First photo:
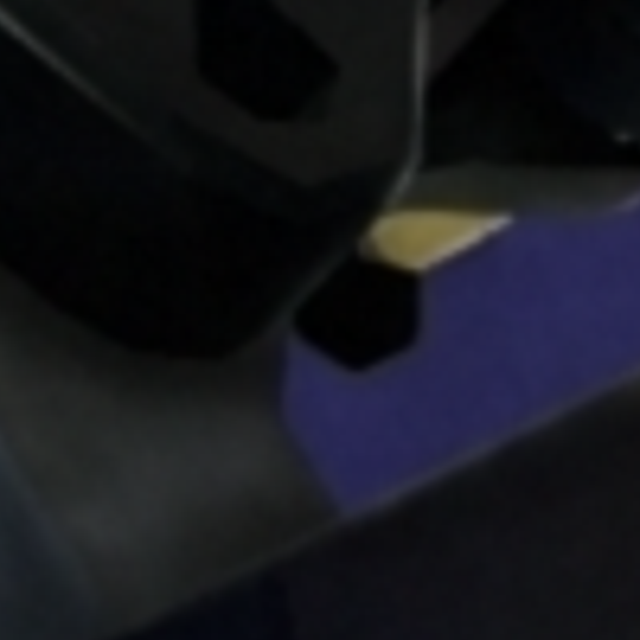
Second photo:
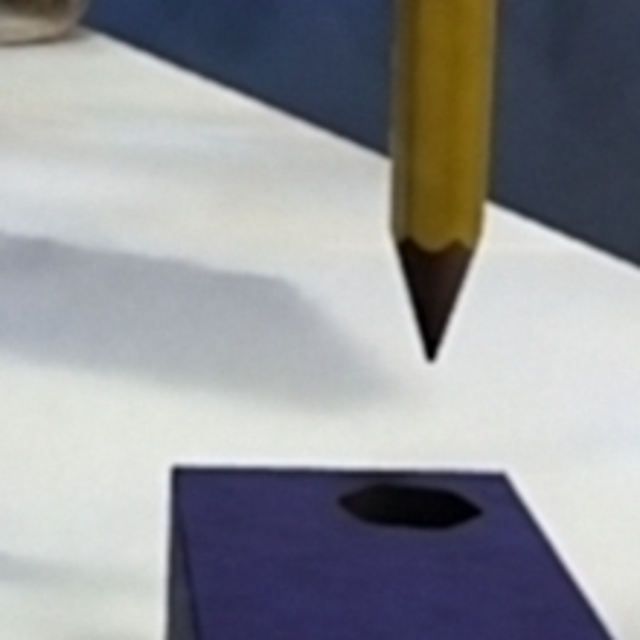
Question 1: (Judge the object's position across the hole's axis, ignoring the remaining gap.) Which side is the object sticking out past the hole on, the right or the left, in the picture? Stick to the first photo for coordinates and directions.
left
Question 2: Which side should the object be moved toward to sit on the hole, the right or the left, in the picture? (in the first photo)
right
